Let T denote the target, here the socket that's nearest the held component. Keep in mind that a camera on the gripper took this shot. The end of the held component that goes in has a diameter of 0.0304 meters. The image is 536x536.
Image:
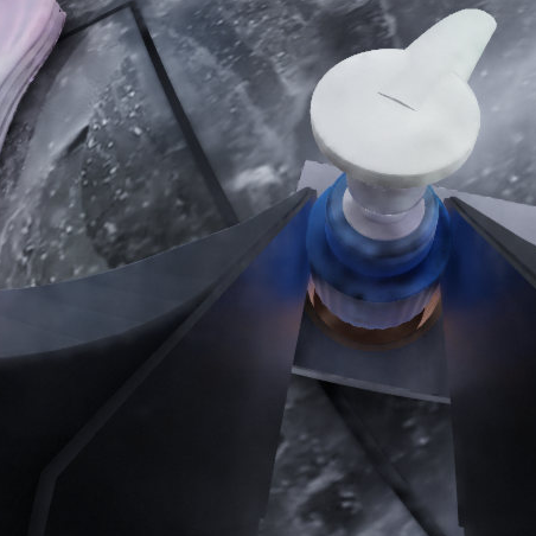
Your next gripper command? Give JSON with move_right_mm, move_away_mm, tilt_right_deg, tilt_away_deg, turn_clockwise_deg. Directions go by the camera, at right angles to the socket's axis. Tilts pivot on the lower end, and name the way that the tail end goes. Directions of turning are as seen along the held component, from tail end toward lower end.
{"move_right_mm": 0.2, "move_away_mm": -0.2, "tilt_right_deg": 2, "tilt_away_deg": -6, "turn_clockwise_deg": 0}
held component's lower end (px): [375, 269]
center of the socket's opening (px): [375, 276]
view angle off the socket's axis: 16°
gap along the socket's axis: 5 mm
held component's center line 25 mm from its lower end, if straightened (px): [384, 232]
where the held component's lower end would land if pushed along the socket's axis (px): [374, 275]
